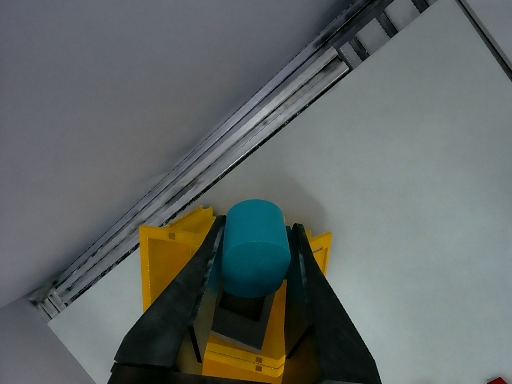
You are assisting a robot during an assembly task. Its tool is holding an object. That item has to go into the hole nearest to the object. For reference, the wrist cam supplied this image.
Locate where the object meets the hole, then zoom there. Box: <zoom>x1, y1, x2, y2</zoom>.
<zoom>110, 164, 330, 384</zoom>
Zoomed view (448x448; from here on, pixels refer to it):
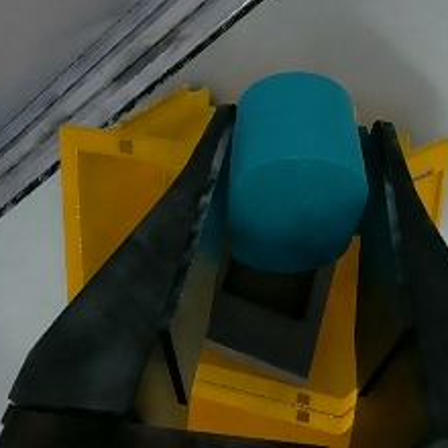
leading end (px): (283, 228)
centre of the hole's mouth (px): (272, 264)
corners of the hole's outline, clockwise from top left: (246, 216), (324, 243), (302, 321), (215, 288)
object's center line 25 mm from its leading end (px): (290, 190)
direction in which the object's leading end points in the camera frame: [-0.10, 0.76, 0.64]
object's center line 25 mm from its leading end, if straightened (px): (288, 195)
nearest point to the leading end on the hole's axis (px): (280, 201)
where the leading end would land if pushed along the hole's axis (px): (274, 288)
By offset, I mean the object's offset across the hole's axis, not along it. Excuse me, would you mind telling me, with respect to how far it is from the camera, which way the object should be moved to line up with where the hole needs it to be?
Farther from the camera
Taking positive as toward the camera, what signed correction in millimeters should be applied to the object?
-10.3 mm
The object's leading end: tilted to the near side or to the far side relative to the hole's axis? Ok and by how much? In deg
4° to the near side
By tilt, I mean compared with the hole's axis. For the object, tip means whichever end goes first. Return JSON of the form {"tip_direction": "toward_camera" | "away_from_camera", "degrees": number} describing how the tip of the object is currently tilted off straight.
{"tip_direction": "toward_camera", "degrees": 4}
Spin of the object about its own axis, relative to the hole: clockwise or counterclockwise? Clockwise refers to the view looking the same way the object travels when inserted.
counterclockwise
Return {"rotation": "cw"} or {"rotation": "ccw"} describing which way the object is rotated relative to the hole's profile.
{"rotation": "ccw"}
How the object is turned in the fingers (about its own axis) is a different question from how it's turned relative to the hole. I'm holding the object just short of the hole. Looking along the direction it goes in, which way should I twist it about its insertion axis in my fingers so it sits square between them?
Clockwise
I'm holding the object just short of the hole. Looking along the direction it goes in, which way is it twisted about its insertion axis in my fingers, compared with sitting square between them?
Counterclockwise
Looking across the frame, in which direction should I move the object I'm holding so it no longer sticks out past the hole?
To the left.
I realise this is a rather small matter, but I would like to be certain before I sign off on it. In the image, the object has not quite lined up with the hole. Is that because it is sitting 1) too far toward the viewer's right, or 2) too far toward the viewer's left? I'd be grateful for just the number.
1
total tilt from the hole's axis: 4°
